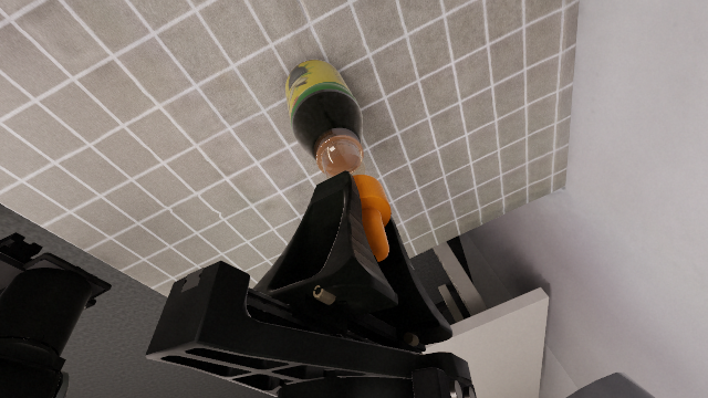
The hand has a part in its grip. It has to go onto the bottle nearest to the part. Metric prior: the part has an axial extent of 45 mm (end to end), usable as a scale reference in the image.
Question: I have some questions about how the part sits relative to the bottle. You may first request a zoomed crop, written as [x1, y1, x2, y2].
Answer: [280, 100, 460, 280]
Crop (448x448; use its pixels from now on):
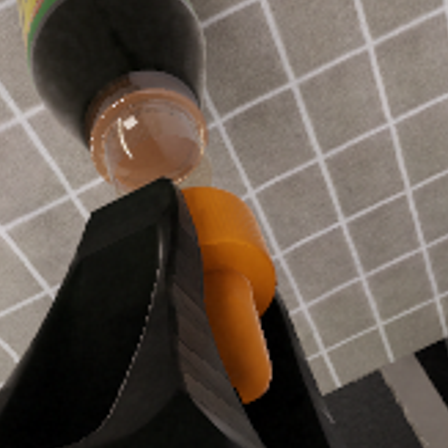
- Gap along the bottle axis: 38 mm
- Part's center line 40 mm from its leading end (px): x=241, y=375
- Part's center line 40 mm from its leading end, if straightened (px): x=239, y=374
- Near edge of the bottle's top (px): x=136, y=108
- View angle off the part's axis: 41°

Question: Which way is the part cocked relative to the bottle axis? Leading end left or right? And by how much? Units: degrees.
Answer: Left, 1°
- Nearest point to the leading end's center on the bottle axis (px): x=185, y=237

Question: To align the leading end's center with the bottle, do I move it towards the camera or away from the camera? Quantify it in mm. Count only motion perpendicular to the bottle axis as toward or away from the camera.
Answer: Towards, 2 mm

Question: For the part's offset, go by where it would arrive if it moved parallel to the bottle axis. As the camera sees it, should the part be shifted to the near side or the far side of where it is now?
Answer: the near side

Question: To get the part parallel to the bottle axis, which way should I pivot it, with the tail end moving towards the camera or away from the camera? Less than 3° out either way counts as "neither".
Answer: neither
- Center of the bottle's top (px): x=152, y=149
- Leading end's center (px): x=189, y=243
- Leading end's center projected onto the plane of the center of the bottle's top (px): x=155, y=154
